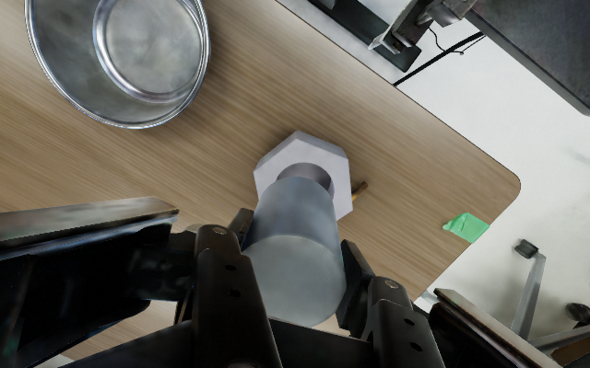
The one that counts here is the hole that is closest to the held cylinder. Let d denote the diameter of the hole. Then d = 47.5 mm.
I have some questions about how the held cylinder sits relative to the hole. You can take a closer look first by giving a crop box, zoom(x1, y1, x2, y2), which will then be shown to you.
zoom(160, 50, 440, 330)
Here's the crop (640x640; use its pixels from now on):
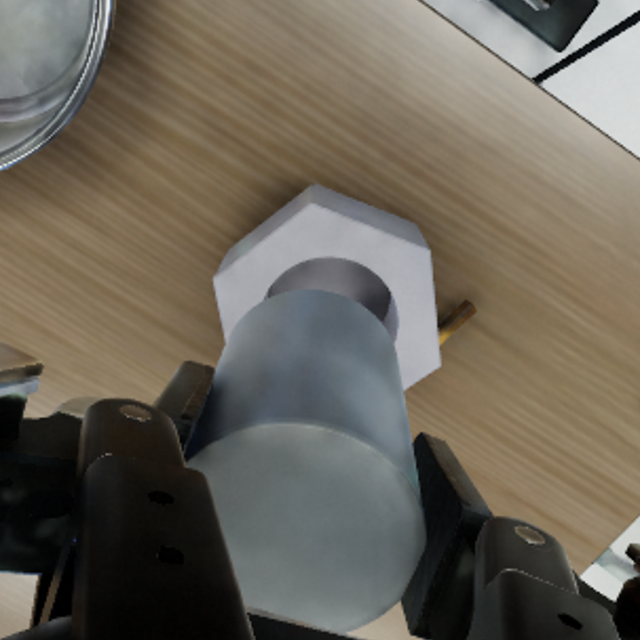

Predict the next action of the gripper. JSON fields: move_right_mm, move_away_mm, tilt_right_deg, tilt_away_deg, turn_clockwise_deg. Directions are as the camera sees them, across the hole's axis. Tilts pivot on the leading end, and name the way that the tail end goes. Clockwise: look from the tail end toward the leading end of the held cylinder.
{"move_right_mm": 4.8, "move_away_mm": 11.7, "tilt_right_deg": 1, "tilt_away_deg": -1, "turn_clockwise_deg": 0}

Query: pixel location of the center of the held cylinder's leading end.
[310, 371]

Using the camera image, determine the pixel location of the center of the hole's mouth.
[328, 323]

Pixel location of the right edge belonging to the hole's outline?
[398, 326]

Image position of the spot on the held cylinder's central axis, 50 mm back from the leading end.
[296, 494]

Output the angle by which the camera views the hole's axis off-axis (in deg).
21°

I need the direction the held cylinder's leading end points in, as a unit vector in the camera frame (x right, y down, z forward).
[0.05, -0.35, 0.93]

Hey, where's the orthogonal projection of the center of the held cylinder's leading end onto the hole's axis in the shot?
[327, 414]

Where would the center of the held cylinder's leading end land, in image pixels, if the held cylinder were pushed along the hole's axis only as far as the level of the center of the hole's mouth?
[315, 290]
